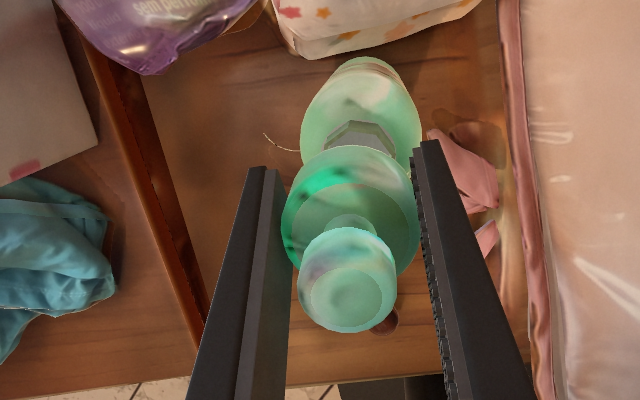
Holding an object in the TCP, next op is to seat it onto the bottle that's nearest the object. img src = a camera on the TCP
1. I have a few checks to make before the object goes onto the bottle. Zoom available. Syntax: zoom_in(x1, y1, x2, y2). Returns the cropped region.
zoom_in(150, 10, 450, 310)
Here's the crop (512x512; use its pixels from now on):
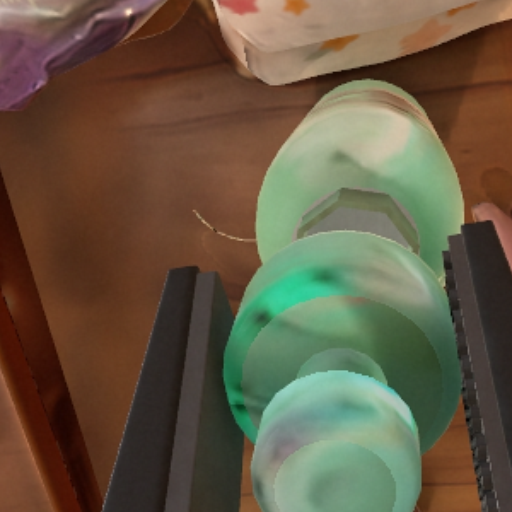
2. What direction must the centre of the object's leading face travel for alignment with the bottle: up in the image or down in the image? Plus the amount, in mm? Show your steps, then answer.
Leading end at [344, 331], bottle at [354, 262]
Gap along the axis ≈ 53.3 mm
Pushed straight on, it lands at [355, 247]
Its miss has a component of 14.9 px up in the image
Scale that way ≈ 4.52 px/mm
Offset = 14.9 / 4.52 = 3.3 mm
Final answer: 3.3 mm down
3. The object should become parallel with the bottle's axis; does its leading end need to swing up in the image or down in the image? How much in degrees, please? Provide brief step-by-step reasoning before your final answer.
Leading end at [344, 331]
30 mm back along its center line: [338, 434]
If it were straight, that would be at [333, 414]
The difference has a component of 20.3 px down in the image
At about 7.32 px/mm, that's 20.3 / 7.32 = 2.8 mm
Its tail end leans asin(2.8 / 30) = 5° that way, so its leading end points up in the image
Final answer: 5° down
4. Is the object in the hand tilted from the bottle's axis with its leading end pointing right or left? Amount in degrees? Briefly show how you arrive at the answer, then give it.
Leading end at [344, 331]
30 mm back along its center line: [338, 434]
If it were straight, that would be at [333, 414]
The difference has a component of 4.9 px right
At about 8.1 px/mm, that's 4.9 / 8.1 = 0.6 mm
Its tail end leans asin(0.6 / 30) = 1° that way, so its leading end points left
Final answer: 1° left
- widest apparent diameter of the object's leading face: 215 px
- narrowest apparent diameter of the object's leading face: 194 px
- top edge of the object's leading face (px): [346, 229]
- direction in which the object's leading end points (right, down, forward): [0.08, -0.42, 0.91]
